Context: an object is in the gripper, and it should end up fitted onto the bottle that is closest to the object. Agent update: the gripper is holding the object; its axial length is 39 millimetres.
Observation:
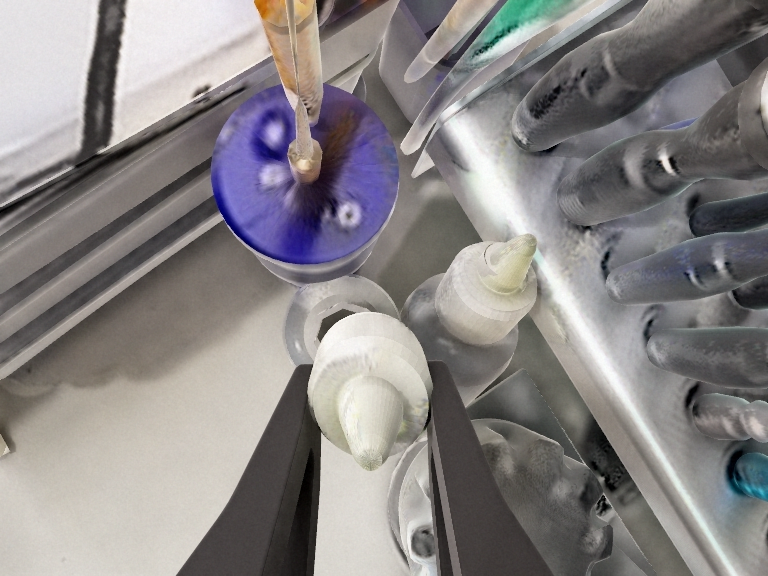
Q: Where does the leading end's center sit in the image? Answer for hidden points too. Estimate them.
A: x=370, y=364

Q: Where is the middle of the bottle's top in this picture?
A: x=345, y=340

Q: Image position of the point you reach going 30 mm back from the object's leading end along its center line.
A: x=366, y=427

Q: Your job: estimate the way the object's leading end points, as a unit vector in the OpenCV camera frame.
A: [0.00, -0.20, 0.98]

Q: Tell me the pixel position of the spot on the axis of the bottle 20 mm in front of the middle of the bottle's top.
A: x=345, y=348

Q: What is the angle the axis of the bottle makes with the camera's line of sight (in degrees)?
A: 5°

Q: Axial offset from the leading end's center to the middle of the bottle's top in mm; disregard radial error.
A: Hard to tell from nearly end-on: about 7 to 22 mm. A side view would help.

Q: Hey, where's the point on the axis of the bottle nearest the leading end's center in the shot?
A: x=345, y=348

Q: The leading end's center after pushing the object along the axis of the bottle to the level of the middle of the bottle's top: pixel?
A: x=366, y=353

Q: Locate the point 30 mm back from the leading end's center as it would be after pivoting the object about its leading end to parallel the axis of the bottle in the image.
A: x=380, y=388

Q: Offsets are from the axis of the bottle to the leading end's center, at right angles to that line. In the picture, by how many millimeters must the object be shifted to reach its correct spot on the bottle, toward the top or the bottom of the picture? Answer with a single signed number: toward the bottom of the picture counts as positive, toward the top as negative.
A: -3 mm

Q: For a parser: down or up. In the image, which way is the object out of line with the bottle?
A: down

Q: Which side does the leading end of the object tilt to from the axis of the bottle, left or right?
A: right

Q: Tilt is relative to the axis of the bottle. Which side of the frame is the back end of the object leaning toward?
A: Left

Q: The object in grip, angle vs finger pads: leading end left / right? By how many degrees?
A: left, 1°

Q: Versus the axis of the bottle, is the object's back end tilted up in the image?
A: no

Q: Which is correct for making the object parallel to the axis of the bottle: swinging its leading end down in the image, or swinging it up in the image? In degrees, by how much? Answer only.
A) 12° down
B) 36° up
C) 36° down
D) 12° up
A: A
